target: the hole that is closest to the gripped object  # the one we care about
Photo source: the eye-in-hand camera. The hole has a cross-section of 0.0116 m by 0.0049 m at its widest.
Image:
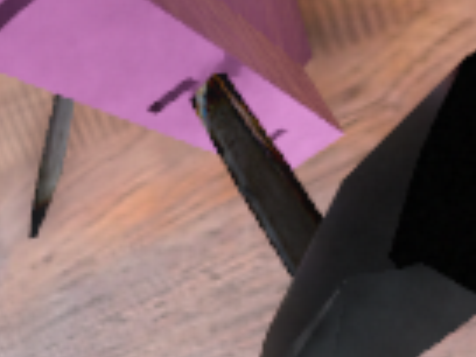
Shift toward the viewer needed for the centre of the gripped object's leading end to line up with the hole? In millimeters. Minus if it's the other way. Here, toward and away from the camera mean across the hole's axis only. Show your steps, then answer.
Leading end at (207, 86), hole at (172, 95)
Gap along the axis ≈ 1.3 mm
Pushed straight in, it lands at (204, 81)
Its miss has a component of 3.9 px away from the viewer
Scale that way ≈ 2.08 px/mm
Offset = 3.9 / 2.08 = 1.9 mm
Answer: 1.9
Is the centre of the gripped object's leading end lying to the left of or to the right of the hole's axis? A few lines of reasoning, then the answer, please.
Leading end at (207, 86), hole at (172, 95)
Gap along the axis ≈ 1.3 mm
Pushed straight in, it lands at (204, 81)
Its miss has a component of 34.6 px to the right
Scale that way ≈ 4.93 px/mm
Offset = 34.6 / 4.93 = 7.0 mm
Answer: Right
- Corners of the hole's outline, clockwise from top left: (144, 109), (189, 75), (199, 81), (156, 114)
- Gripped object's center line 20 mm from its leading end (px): (254, 166)
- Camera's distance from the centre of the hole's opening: 16.7 cm
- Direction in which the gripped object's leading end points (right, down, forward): [-0.52, -0.84, 0.16]
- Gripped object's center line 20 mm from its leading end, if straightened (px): (254, 166)
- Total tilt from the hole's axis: 0°
